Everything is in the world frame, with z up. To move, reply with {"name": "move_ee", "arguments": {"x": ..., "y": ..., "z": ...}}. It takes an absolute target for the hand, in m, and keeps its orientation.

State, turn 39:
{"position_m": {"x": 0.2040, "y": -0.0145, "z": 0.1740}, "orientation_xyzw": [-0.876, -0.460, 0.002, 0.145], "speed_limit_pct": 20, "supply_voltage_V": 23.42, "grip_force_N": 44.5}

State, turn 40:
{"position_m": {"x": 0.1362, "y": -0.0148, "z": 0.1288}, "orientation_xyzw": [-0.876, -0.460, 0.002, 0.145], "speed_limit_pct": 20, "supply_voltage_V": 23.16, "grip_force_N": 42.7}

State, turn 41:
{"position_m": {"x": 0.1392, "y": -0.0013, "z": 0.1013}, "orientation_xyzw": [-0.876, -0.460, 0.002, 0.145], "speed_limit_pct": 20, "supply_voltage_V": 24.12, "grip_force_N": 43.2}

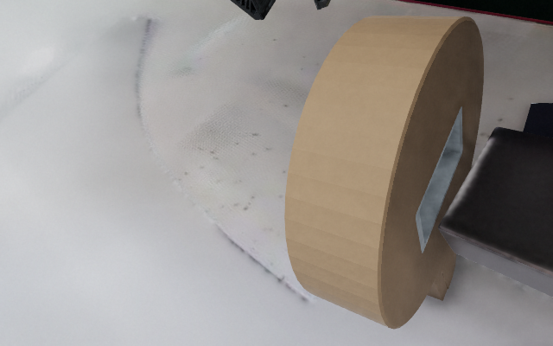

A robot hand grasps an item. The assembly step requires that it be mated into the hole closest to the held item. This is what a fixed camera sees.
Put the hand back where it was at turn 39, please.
{"name": "move_ee", "arguments": {"x": 0.2040, "y": -0.0145, "z": 0.1740}}
